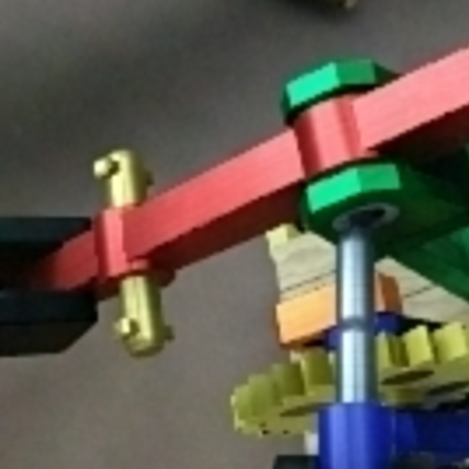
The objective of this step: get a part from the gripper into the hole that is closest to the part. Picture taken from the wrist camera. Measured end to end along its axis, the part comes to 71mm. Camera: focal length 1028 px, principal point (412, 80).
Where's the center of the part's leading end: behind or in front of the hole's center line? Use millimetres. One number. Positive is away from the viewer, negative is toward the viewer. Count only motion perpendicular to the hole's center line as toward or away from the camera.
1.6

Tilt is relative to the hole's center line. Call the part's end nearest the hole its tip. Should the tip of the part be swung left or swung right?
It should be swung left.

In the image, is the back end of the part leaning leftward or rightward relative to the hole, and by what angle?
Leftward, 11°

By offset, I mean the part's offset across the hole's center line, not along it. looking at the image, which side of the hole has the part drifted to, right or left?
left

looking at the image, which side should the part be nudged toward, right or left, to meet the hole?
right

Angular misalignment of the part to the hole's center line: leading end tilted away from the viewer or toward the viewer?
away
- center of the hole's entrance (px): (365, 217)
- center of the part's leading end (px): (355, 230)
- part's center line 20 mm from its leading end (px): (356, 341)
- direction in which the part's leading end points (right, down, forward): [-0.04, -0.85, 0.53]
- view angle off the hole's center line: 70°
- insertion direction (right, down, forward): [-0.22, -0.87, 0.45]
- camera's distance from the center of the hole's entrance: 18.3 cm
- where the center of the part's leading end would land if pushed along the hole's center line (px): (353, 223)
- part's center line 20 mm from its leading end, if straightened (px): (378, 341)
